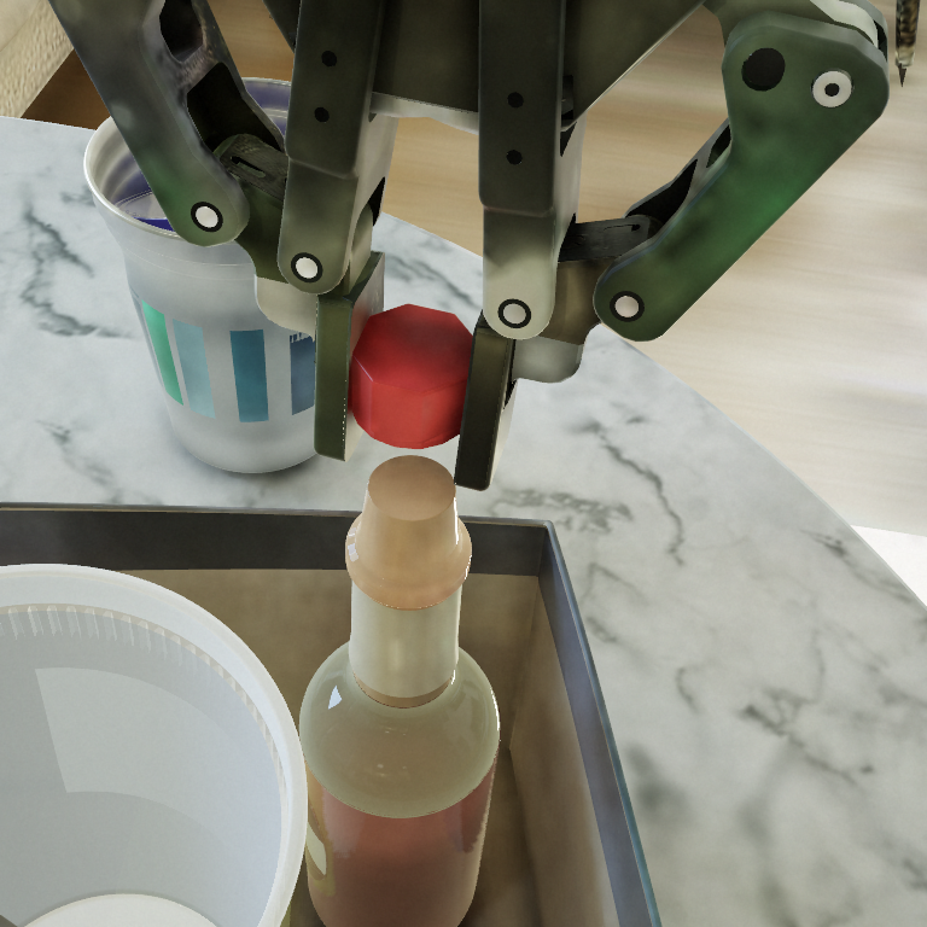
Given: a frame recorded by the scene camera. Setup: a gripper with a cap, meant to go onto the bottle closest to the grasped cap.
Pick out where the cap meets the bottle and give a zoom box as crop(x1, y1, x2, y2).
crop(240, 290, 530, 580)
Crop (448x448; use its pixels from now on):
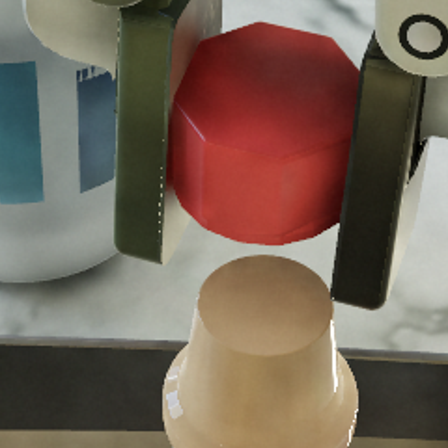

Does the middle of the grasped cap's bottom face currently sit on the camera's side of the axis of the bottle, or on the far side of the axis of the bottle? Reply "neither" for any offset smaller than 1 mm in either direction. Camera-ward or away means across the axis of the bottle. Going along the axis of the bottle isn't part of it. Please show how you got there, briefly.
Bottom at (265, 175), bottle at (265, 303)
Gap along the axis ≈ 15.6 mm
Pushed straight on, it lands at (261, 260)
Its miss has a component of 42.8 px away from the camera
Scale that way ≈ 5.67 px/mm
Offset = 42.8 / 5.67 = 7.5 mm
Answer: Far side

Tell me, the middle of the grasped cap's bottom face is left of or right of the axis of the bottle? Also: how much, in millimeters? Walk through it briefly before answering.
Bottom at (265, 175), bottle at (265, 303)
Gap along the axis ≈ 15.6 mm
Pushed straight on, it lands at (261, 260)
Its miss has a component of 6.0 px left
Scale that way ≈ 7.74 px/mm
Offset = 6.0 / 7.74 = 0.8 mm
Answer: Left, 0.8 mm

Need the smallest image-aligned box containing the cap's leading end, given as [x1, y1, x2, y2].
[171, 110, 359, 245]

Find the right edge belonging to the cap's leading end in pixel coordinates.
(361, 180)

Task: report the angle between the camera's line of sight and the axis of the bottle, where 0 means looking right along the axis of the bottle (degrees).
42 degrees

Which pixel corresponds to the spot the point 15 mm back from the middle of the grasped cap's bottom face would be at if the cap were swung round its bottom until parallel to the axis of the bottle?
(270, 86)

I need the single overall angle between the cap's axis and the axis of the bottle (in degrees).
1 degree
